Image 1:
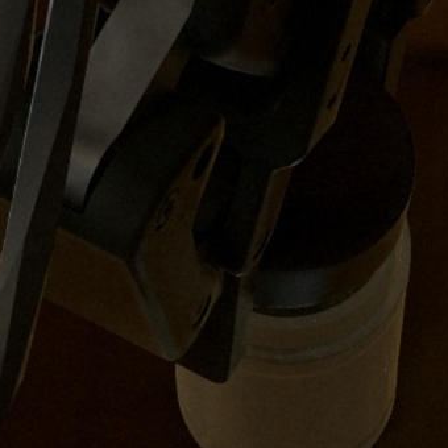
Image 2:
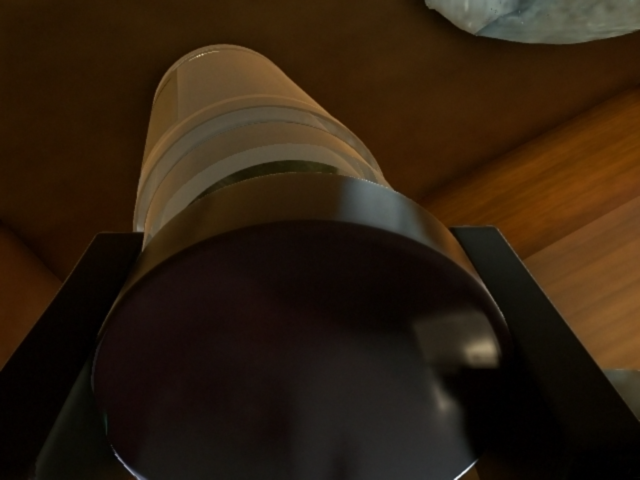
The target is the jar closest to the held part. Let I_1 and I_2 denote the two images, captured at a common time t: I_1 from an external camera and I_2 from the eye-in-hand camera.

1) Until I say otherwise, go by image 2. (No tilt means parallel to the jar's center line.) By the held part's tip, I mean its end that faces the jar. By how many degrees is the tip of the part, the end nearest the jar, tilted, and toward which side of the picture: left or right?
12° to the right
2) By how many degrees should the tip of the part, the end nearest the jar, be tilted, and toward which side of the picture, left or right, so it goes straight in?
12° to the left
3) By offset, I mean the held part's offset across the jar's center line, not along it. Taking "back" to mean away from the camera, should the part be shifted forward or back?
forward
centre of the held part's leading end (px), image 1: (270, 190)
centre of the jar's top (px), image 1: (286, 218)
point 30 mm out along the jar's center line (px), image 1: (285, 148)
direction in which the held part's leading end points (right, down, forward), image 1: [-0.14, 0.52, 0.84]
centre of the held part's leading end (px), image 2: (304, 335)
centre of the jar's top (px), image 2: (286, 277)
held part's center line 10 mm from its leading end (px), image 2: (306, 397)
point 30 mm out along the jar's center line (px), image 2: (359, 464)
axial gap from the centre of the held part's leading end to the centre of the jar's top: 9.6 mm
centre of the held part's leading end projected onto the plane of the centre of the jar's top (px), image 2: (288, 292)
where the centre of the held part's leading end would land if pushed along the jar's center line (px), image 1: (271, 212)
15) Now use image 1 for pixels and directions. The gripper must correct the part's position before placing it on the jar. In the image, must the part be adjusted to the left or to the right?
To the right
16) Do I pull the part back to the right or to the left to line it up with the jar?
right
